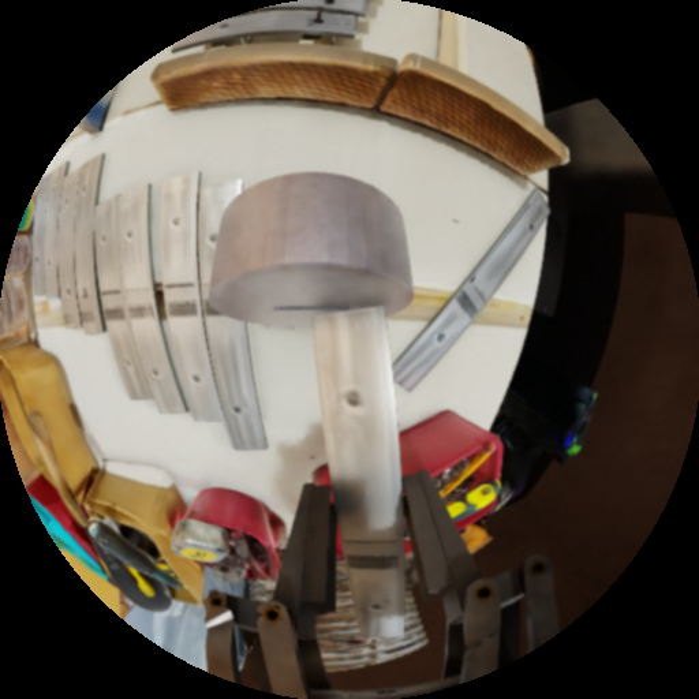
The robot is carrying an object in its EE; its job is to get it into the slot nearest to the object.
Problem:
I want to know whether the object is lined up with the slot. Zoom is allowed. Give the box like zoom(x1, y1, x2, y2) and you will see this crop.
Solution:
zoom(180, 210, 560, 590)
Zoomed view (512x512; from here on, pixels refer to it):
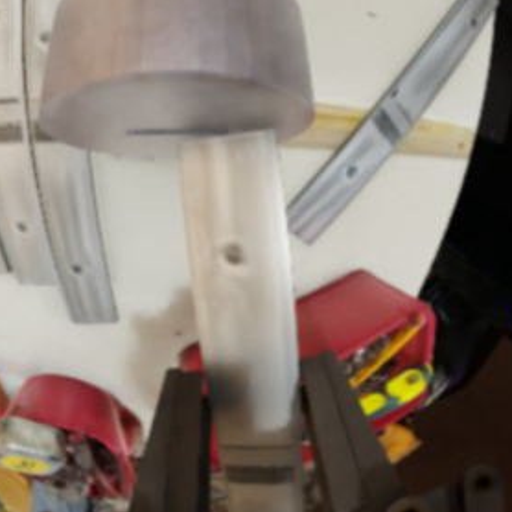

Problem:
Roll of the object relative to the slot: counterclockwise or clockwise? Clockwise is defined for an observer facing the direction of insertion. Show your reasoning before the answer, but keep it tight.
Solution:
Across its leading end, its midline runs from x=178, y=145 to x=275, y=130
Matched to the slot, that would run from x=175, y=141 to x=273, y=134
So it's rolled about 22° counterclockwise
=> Counterclockwise

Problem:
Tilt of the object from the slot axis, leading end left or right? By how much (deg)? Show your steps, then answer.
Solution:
Leading end at x=225, y=137
50 mm back along its center line: x=242, y=290
If it were straight, that would be at x=231, y=291
The difference has a component of 11.2 px right
At about 3.09 px/mm, that's 11.2 / 3.09 = 3.6 mm
Its back end leans asin(3.6 / 50) = 4° that way, so its leading end points left
=> Left, 4 deg

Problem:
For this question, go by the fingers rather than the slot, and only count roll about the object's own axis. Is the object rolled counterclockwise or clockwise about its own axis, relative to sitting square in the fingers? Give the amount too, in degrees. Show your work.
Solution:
Across its leading end, its midline runs from x=178, y=145 to x=275, y=130
Square in the fingers, that would run from x=175, y=143 to x=275, y=132
So it's rolled about 10° counterclockwise
=> Counterclockwise, 10 deg

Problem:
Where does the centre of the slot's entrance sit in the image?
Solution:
x=176, y=131

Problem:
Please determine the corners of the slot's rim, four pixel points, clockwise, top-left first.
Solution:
x=124, y=130, x=229, y=129, x=225, y=134, x=126, y=135

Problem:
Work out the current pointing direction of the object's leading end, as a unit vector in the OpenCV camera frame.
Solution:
[-0.11, -0.99, 0.07]

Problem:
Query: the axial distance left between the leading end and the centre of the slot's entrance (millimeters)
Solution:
2.9 mm

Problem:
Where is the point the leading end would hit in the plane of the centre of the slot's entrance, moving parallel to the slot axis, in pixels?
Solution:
x=225, y=129
